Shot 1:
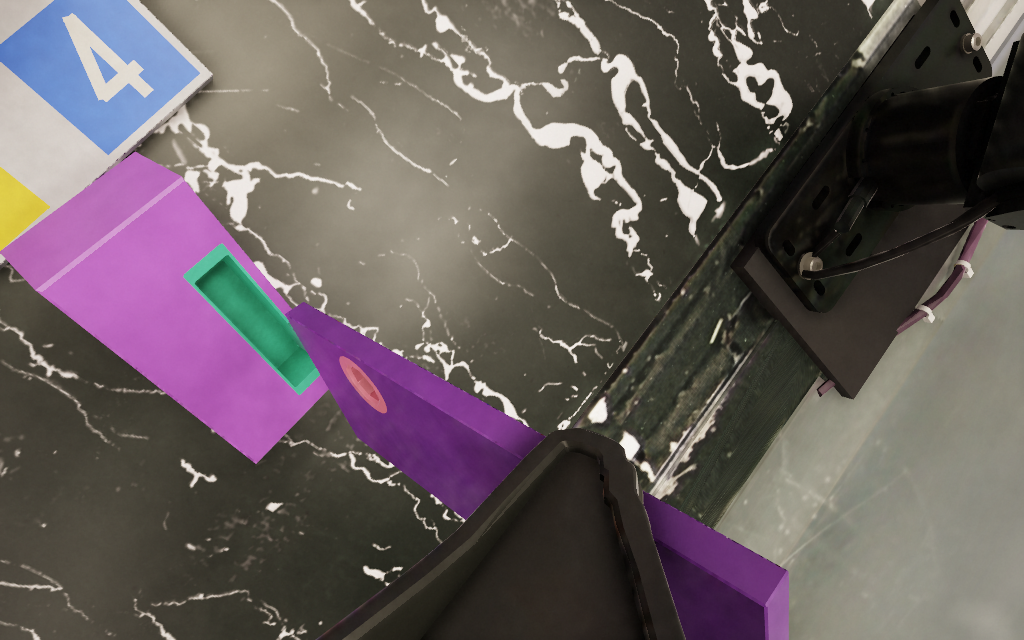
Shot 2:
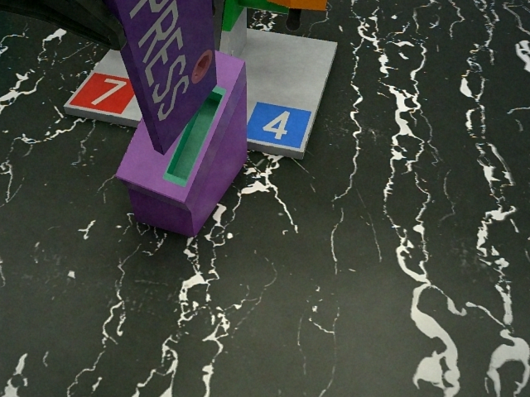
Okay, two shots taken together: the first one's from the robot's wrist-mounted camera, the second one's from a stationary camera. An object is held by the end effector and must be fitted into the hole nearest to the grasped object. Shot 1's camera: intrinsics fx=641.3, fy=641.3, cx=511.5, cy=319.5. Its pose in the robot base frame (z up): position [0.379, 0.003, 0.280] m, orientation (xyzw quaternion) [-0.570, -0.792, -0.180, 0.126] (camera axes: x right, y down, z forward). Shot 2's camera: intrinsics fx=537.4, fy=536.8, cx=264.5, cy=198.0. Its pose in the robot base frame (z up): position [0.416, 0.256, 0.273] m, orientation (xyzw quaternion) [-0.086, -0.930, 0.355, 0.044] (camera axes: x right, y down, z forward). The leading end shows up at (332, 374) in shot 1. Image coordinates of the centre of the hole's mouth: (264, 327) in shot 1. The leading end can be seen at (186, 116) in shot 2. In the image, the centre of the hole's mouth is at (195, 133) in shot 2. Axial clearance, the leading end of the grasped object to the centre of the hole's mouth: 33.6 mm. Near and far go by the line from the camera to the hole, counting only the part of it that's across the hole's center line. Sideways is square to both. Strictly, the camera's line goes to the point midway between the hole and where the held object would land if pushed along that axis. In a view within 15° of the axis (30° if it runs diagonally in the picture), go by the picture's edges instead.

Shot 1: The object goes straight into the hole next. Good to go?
No. Swing the object's back end 8° away from the camera, pivoting on its leading end. Twist it 10° counterclockwise, as seen from its back end. Then guide it straight in.
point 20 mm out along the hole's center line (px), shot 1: (300, 352)
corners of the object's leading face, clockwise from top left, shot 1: (284, 314), (303, 301), (372, 424), (357, 437)
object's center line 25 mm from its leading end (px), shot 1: (381, 407)
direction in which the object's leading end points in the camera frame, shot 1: [-0.69, -0.28, 0.67]
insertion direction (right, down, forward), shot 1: [-0.74, -0.37, 0.56]
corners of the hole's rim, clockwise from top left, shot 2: (203, 88), (222, 95), (186, 180), (166, 172)
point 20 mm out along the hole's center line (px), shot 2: (190, 121)
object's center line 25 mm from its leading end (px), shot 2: (181, 90)
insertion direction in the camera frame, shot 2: [0.00, 0.19, 0.98]
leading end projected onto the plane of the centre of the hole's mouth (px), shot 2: (194, 136)
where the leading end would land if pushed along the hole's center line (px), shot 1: (269, 329)
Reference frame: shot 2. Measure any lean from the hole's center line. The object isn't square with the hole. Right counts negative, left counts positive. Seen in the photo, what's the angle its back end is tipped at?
-5°
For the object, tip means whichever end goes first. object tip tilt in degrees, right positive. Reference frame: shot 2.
-5
